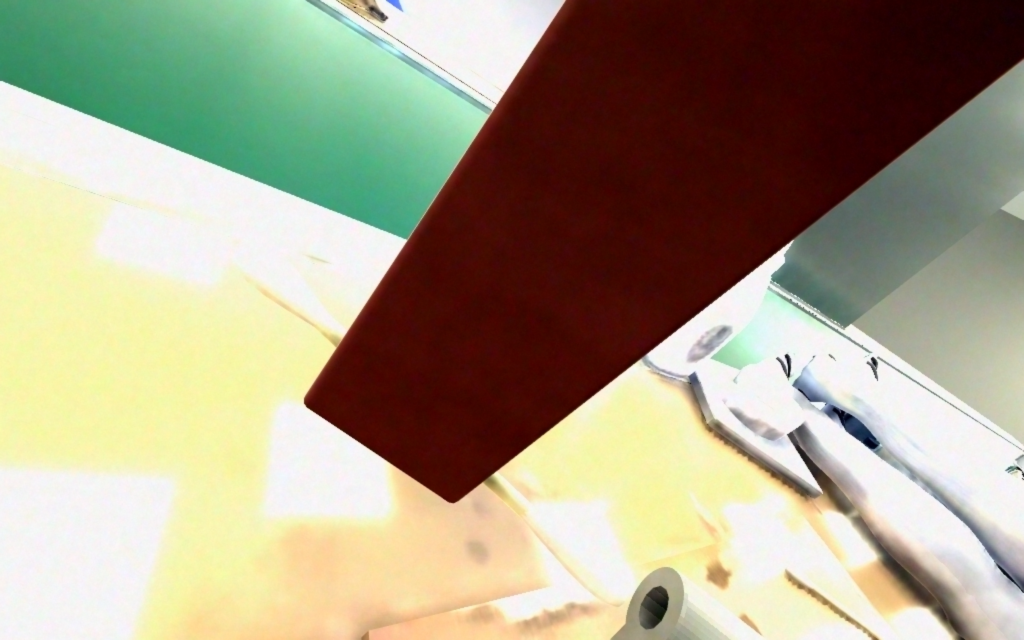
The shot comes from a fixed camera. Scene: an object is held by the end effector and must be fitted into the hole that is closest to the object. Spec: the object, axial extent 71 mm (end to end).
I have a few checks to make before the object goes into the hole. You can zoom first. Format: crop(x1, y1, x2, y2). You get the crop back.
crop(470, 380, 730, 640)
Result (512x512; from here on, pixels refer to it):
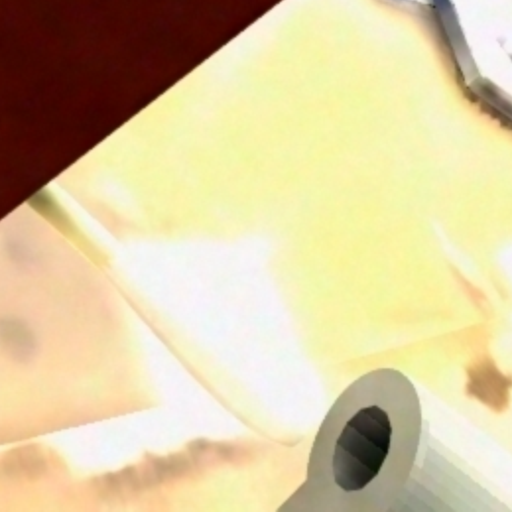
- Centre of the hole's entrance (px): (361, 447)
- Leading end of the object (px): (301, 435)
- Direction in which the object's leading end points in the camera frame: [0.66, 0.71, 0.24]
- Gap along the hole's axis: 3.3 mm
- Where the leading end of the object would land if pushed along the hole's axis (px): (335, 461)
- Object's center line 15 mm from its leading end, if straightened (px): (145, 314)
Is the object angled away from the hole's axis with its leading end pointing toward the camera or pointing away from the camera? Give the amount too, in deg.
15° away
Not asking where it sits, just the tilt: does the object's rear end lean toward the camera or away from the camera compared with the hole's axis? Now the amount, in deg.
15° toward
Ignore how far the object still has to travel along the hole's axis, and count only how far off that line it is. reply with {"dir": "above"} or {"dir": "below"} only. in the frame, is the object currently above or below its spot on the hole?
{"dir": "below"}
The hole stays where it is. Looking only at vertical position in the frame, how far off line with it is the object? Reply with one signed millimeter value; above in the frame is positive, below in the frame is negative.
-1.9 mm
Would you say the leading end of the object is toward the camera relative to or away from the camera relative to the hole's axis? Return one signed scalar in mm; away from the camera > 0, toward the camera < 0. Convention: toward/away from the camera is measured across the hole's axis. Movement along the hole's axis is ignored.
2.1
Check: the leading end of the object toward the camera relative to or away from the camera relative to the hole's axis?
Away
